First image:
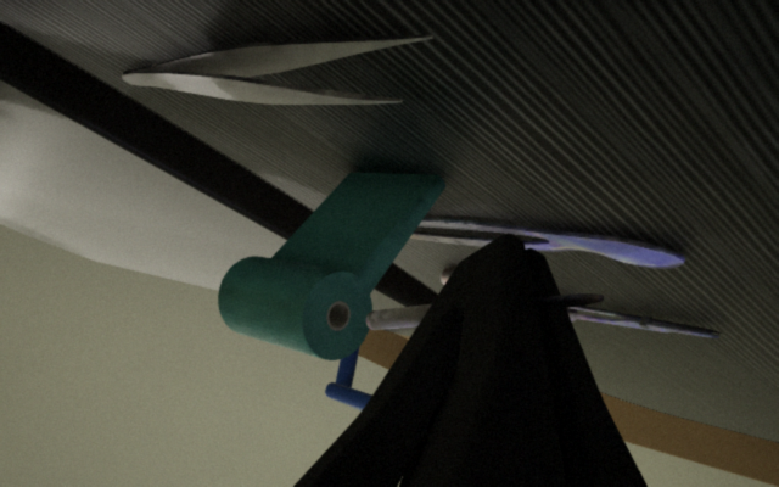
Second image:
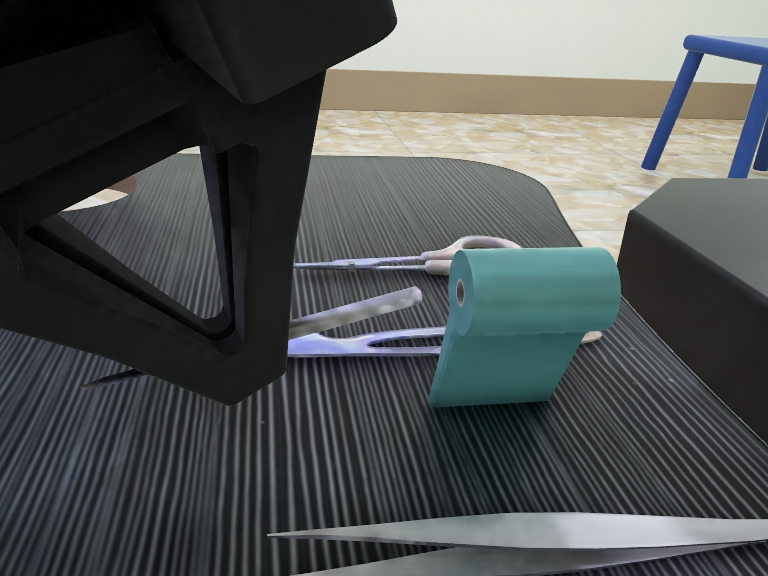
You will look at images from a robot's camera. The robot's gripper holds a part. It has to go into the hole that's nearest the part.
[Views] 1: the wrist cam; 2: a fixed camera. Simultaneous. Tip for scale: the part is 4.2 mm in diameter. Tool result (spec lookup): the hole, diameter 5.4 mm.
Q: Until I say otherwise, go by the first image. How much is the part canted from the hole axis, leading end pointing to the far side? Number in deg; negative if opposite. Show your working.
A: Leading end at (373, 320)
50 mm back along its center line: (505, 307)
If it were straight, that would be at (565, 364)
The difference has a component of 56.4 px to the near side
At about 3.68 px/mm, that's 56.4 / 3.68 = 15.3 mm
Its rear end leans asin(15.3 / 50) = 18° that way, so its leading end points to the far side
=> 18
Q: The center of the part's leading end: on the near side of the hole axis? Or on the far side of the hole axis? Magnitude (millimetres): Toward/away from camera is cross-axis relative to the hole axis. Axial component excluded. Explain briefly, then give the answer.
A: The first image: leading end at (373, 320), hole at (338, 315)
The second image: leading end at (418, 294), hole at (460, 292)
Let g be the gap along the axis, d the offset away from the first image's camera, and s the offset downward in the first image
s ≈ -0.7 mm
In the first image it looks 7.6 mm out along the axis: 0.64 g + 0.77 d = 7.6
In the second image it looks 9.6 mm out along the axis: 0.96 g + 0.28 d - 0.08 s = 9.6
Solving: g = 9.3 mm, d = 2.1 mm
=> far side, 2.1 mm
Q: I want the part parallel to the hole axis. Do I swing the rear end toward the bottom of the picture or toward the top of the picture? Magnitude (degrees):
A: down, 8°
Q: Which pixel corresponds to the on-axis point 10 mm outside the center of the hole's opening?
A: (367, 322)
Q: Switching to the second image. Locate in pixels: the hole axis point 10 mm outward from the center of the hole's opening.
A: (418, 293)
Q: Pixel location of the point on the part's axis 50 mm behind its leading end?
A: (205, 353)
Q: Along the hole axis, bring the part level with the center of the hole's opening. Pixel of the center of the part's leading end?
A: (457, 293)
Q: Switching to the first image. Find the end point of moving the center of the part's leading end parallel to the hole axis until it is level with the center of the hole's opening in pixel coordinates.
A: (346, 314)
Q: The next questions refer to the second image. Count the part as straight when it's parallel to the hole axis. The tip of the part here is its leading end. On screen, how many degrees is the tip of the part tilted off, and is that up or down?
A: 12°, up
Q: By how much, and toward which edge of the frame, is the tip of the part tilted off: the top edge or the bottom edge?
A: 12° toward the top edge
